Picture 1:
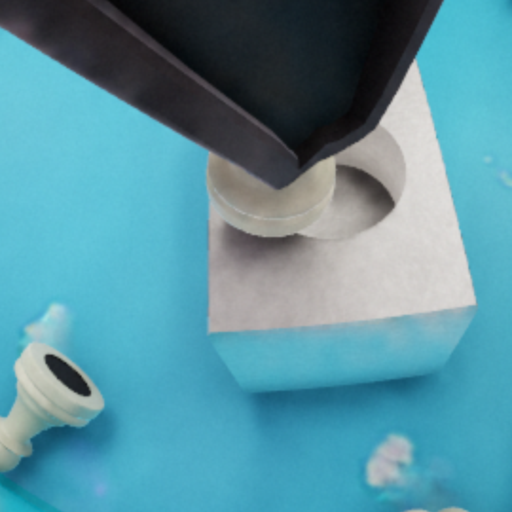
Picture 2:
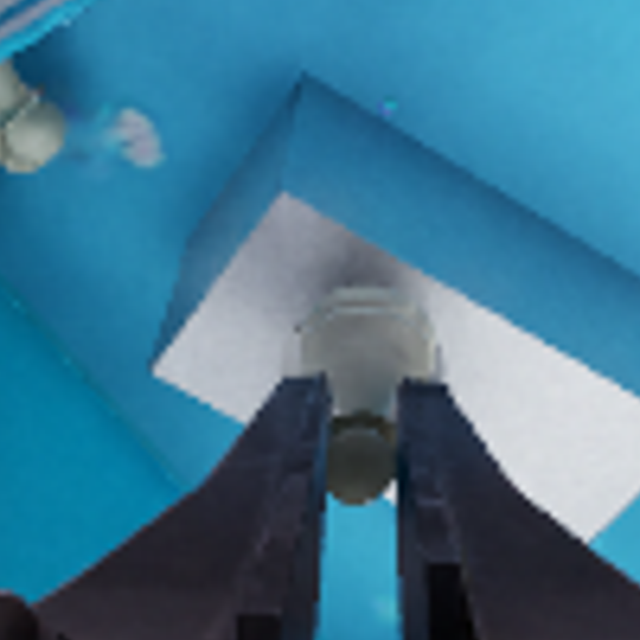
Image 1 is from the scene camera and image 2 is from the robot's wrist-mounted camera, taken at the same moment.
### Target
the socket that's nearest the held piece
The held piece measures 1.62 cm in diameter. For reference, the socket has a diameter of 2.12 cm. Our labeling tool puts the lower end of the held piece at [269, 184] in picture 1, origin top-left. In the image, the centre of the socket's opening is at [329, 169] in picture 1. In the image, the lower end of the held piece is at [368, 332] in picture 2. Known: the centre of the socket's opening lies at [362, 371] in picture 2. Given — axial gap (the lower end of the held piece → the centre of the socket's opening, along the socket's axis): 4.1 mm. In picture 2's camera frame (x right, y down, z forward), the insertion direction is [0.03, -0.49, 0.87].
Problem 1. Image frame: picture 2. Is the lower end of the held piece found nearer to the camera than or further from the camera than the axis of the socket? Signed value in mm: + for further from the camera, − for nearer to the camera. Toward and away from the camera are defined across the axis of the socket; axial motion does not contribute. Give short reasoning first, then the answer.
Picture 2: leading end at [368, 332], socket at [362, 371]
Picture 1: leading end at [269, 184], socket at [329, 169]
Let g be the gap along the axis, d the offset away from picture 2's camera, and s the offset to the right in picture 2
s ≈ 0.5 mm
In picture 2 it looks -4.7 mm out along the axis: 0.6 g + 0.8 d = -4.7
In picture 1 it looks -7.7 mm across the axis (right is positive): 0.83 d - 0.56 s = -7.7
Solving: g = 4.1 mm, d = -8.9 mm
Final answer: -8.9
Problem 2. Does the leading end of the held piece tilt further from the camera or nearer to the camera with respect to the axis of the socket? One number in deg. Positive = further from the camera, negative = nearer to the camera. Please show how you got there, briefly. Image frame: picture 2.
If it were straight, the held piece would be seen about 35° from end-on
It's seen about 46° from end-on
Its tail end leans 46 - 35 = 11° further from the camera, so its leading end points nearer to the camera
Final answer: -11
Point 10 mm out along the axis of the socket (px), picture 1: [328, 126]
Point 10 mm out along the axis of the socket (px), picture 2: [358, 421]
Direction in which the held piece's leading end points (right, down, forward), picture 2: [0.05, -0.64, 0.77]
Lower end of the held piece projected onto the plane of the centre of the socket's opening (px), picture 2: [369, 313]
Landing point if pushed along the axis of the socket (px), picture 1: [272, 200]
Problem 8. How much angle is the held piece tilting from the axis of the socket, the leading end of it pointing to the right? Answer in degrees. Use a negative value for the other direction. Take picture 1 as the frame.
-9
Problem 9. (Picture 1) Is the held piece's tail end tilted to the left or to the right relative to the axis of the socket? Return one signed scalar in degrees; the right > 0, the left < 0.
9
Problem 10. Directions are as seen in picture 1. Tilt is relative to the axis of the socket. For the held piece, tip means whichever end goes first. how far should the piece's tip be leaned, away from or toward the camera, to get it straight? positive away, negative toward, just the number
+5°
